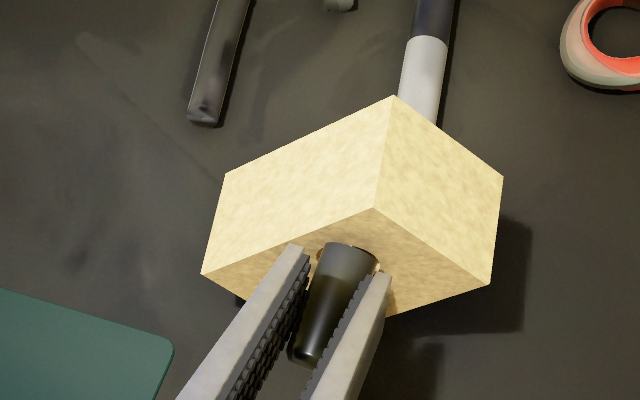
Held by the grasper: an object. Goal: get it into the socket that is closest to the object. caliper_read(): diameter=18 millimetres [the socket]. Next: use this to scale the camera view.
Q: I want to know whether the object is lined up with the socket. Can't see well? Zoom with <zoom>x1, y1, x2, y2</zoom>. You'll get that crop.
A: <zoom>240, 140, 500, 400</zoom>
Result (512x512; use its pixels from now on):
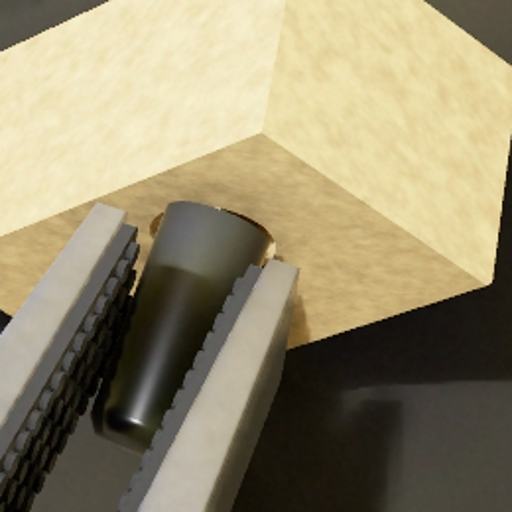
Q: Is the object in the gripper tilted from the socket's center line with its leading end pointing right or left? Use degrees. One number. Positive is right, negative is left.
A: 10
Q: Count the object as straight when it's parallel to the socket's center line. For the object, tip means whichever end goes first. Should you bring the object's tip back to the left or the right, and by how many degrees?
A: The left, 10°
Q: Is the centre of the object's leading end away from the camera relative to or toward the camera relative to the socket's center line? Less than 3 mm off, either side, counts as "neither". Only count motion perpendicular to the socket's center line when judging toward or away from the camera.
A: Toward
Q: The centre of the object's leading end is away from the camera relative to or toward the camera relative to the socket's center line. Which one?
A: Toward
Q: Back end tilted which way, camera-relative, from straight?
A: Away from the camera.
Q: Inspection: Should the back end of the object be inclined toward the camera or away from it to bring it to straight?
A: The back end should be inclined 12° toward the camera.
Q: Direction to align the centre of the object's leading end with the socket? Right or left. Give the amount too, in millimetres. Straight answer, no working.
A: Left, 0.3 mm
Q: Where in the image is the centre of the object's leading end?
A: [217, 226]
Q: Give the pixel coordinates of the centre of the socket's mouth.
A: [212, 239]
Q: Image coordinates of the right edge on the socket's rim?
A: [275, 251]
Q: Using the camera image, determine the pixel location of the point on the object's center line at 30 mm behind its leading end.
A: [141, 423]
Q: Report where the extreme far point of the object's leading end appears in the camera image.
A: [216, 244]
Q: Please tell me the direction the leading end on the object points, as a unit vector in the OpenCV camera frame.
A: [0.35, -0.87, 0.33]
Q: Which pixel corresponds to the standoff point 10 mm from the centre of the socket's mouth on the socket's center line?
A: [201, 300]
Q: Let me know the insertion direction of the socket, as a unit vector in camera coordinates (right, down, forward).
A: [0.17, -0.83, 0.53]
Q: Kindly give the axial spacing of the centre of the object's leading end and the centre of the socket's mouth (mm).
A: 2.1 mm
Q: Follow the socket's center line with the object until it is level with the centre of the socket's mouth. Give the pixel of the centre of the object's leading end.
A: [220, 213]
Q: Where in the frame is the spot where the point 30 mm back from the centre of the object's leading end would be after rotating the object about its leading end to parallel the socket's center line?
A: [181, 419]
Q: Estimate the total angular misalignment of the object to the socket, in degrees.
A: 15 degrees
